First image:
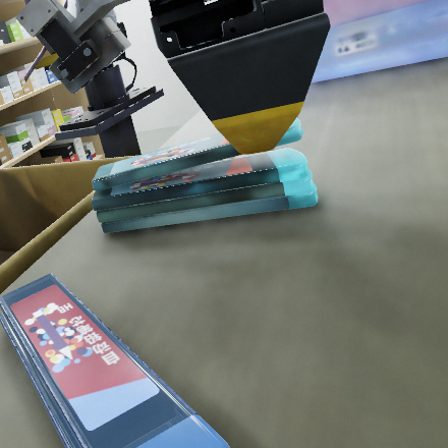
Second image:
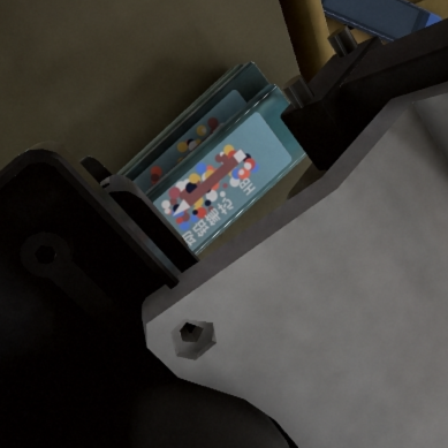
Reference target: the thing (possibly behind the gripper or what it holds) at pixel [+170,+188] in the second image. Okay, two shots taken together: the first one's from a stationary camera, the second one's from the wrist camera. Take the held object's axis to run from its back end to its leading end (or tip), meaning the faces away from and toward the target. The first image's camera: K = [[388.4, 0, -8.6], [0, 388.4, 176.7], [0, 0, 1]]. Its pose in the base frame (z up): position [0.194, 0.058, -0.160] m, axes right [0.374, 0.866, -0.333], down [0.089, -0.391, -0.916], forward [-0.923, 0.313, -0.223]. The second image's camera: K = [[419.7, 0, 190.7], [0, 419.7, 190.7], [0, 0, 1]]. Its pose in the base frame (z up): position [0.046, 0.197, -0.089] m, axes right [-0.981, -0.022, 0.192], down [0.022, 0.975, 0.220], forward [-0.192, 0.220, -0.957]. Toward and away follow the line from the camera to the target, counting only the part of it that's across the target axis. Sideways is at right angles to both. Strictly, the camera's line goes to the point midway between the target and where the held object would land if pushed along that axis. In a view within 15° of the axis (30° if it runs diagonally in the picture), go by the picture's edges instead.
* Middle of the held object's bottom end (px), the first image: [188, 160]
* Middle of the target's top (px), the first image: [186, 174]
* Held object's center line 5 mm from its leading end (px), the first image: [185, 153]
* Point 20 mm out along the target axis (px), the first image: [179, 143]
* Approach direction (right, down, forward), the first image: [0.33, 0.92, 0.22]
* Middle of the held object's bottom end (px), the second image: [182, 209]
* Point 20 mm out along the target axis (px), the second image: [178, 200]
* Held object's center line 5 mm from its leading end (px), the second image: [185, 212]
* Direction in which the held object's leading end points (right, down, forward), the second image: [-0.25, -0.16, 0.96]
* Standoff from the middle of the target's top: 5.7 mm
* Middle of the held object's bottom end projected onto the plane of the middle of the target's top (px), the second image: [180, 206]
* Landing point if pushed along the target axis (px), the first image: [190, 169]
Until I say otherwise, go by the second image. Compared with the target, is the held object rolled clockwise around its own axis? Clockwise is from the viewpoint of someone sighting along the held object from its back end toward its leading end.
Yes
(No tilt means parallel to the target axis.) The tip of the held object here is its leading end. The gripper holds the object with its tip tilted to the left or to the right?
The tip is tilted to the left.
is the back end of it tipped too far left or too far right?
right
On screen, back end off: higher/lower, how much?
Higher, 3°
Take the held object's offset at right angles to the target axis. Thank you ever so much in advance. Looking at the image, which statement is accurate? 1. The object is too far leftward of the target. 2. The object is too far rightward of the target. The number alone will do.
2
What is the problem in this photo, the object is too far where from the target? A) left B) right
B
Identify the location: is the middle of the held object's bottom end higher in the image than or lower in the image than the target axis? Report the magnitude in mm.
7.6 mm lower
